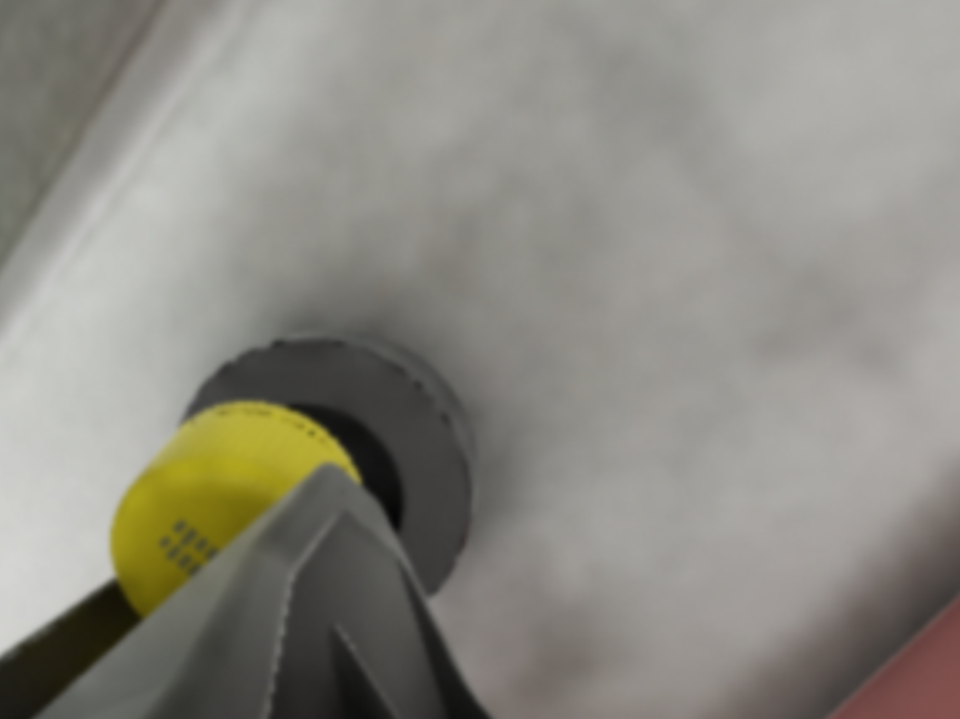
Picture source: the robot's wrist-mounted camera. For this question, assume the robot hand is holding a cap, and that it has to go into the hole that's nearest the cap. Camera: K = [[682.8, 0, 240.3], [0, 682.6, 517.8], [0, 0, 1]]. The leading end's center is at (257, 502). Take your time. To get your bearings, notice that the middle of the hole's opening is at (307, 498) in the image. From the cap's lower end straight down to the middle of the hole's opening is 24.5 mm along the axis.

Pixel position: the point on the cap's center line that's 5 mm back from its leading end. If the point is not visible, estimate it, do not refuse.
(249, 518)

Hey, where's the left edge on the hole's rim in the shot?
(220, 487)

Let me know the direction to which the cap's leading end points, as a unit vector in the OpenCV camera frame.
[0.27, -0.49, 0.83]

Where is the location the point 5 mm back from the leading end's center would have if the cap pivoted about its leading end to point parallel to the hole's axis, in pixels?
(245, 513)

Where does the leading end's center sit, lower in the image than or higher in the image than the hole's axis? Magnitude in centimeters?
Higher, 0.7 cm

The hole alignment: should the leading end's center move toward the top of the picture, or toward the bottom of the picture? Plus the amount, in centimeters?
Down, 0.7 cm

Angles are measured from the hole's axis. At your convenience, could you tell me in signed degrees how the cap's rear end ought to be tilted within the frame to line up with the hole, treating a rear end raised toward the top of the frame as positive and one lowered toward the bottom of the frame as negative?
+10°

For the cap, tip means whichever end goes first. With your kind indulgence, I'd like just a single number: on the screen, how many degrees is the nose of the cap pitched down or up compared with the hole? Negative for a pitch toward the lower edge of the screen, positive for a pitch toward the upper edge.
+10°

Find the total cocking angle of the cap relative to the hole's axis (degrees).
12 degrees
